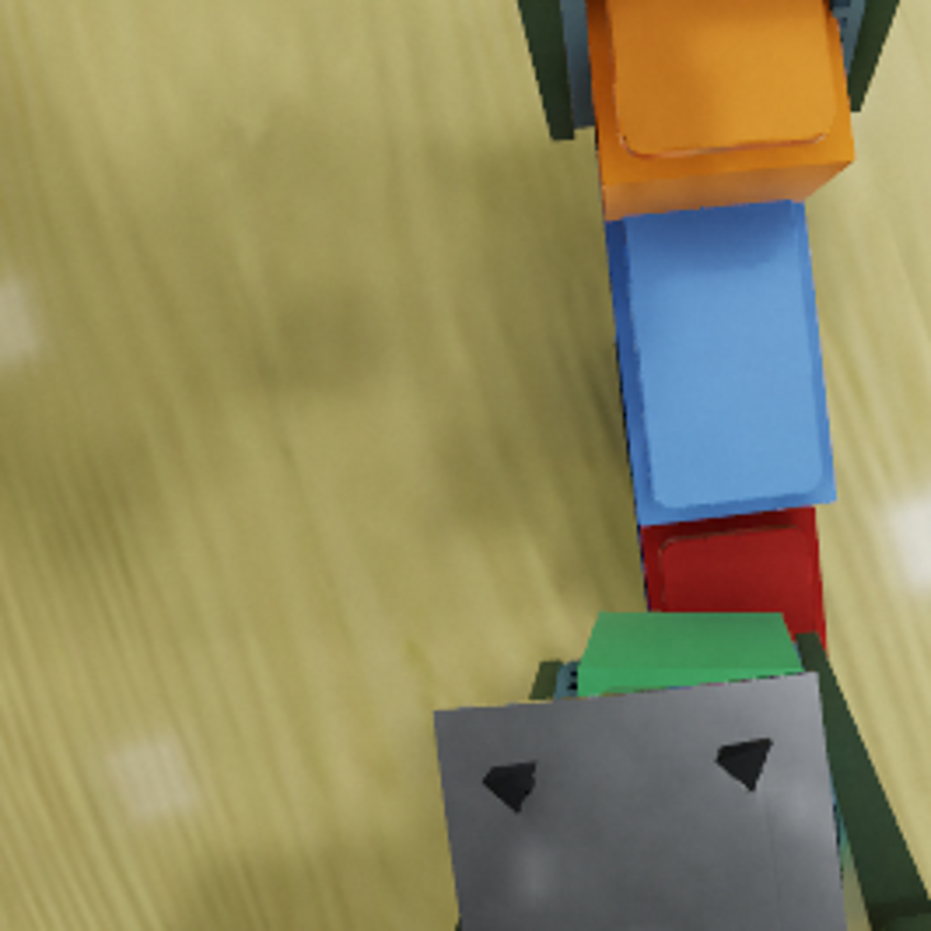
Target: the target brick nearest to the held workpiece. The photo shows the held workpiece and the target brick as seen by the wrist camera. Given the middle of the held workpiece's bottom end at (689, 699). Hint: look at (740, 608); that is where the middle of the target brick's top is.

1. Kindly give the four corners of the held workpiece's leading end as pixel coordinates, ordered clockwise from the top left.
(598, 610), (781, 612), (777, 782), (600, 780)
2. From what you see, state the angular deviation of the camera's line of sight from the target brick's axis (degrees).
15
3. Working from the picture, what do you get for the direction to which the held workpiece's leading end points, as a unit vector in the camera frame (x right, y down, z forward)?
[-0.02, 0.02, 1.00]
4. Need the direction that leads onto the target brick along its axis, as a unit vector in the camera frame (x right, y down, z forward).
[-0.10, 0.01, 1.00]
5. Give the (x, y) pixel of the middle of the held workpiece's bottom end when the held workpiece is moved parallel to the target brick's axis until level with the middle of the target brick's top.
(688, 693)
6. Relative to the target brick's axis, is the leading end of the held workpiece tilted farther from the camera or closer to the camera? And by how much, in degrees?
2° farther
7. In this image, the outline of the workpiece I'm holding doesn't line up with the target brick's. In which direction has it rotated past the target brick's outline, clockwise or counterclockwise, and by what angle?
Clockwise, 6°.
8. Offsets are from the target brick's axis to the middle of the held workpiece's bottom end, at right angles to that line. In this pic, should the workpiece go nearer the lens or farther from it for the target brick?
Nearer
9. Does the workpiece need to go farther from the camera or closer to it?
Closer to the camera, by 11.7 mm.
